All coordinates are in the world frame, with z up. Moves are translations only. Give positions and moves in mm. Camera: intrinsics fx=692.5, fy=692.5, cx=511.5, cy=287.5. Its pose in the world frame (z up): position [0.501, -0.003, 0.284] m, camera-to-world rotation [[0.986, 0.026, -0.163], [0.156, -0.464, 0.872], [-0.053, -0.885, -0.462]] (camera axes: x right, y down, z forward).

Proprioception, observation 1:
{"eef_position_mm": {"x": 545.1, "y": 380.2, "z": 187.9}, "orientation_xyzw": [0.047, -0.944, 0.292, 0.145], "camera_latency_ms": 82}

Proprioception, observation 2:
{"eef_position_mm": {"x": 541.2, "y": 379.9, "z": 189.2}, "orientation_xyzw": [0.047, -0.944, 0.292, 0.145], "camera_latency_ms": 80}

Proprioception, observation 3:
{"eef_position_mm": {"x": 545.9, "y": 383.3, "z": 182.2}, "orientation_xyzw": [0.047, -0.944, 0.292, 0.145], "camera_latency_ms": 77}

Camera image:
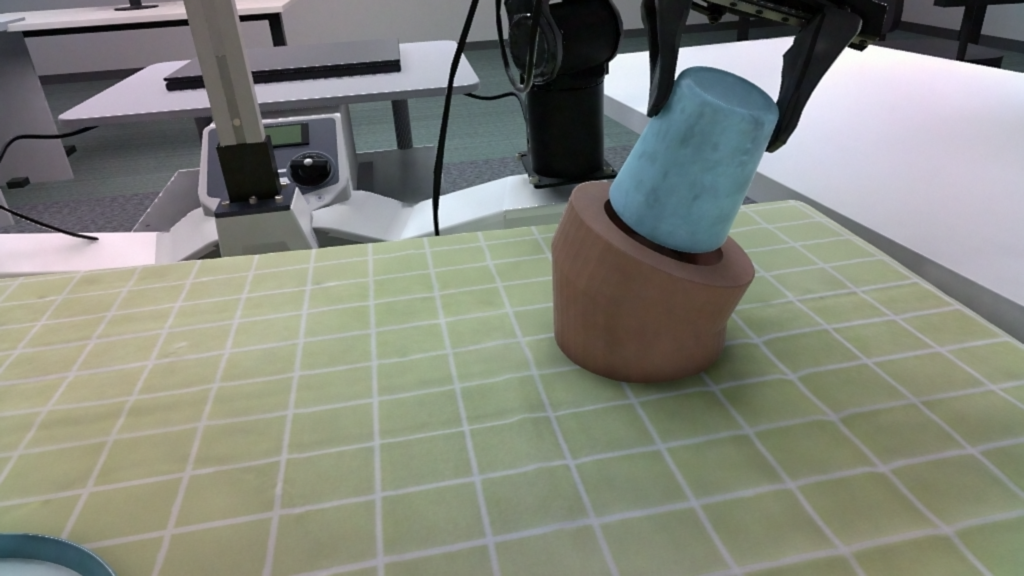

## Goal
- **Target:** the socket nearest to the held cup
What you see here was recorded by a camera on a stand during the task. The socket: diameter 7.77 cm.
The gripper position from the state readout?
{"x": 545.9, "y": 383.3, "z": 182.2}
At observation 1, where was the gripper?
{"x": 545.1, "y": 380.2, "z": 187.9}
